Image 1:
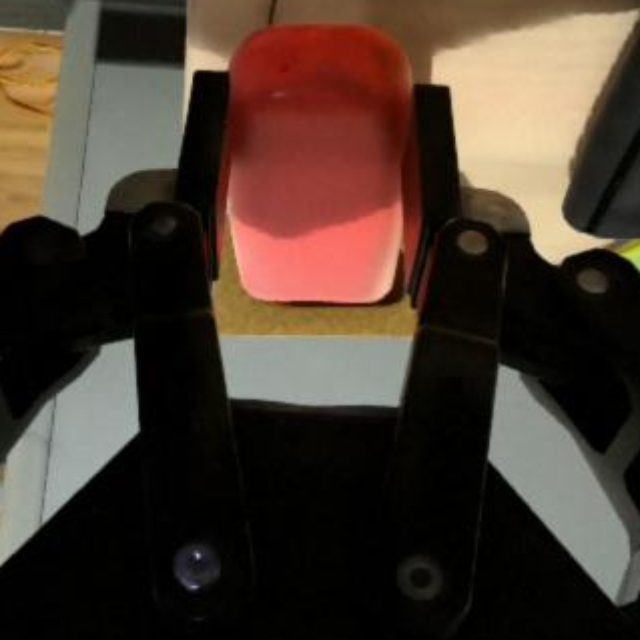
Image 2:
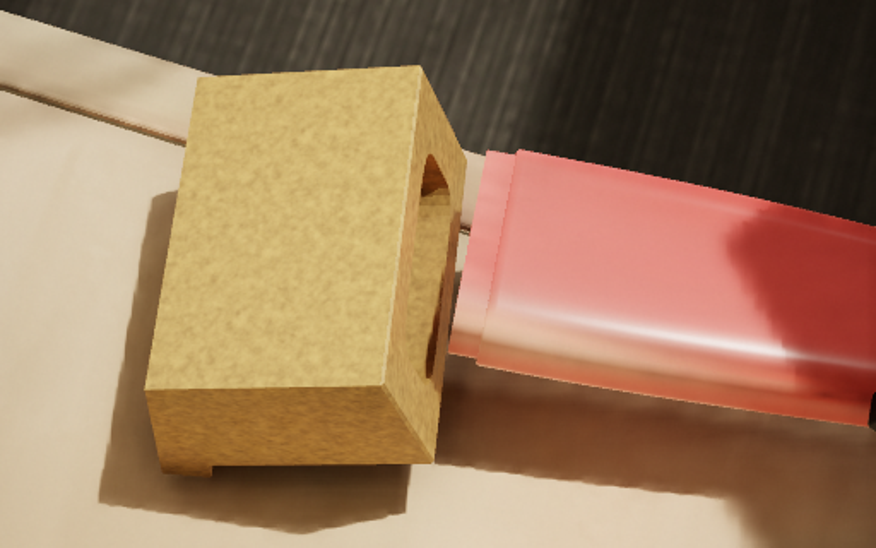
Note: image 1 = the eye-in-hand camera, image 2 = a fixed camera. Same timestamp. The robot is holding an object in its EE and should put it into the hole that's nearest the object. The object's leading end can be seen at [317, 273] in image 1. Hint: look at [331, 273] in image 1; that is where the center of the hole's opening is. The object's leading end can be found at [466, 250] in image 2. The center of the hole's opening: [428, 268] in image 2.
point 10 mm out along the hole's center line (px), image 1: [329, 272]
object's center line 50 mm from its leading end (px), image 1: [317, 203]
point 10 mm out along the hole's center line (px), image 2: [476, 267]
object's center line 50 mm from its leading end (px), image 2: [708, 296]
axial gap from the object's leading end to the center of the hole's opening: 7.6 mm
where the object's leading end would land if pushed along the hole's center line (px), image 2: [430, 251]
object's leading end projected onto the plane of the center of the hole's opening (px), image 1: [319, 274]
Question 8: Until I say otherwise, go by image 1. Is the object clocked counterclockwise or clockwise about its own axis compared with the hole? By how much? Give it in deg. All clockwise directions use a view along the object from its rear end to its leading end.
0°
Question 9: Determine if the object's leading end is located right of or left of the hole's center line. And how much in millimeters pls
left, 3.7 mm
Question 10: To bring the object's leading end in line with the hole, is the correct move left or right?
right
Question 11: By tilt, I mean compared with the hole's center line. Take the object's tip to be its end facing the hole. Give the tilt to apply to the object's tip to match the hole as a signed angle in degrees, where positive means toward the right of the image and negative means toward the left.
+4°
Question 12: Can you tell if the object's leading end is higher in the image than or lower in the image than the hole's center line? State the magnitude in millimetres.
lower, 0.3 mm
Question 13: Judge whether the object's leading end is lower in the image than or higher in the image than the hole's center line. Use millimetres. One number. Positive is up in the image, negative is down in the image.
-0.3
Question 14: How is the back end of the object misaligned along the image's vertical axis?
Tilted up
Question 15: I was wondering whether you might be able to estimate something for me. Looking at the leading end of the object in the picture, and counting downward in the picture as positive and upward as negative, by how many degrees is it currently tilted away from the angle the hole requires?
+20°
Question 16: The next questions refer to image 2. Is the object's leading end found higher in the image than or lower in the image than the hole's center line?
higher
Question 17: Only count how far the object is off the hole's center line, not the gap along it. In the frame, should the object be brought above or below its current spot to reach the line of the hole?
Below
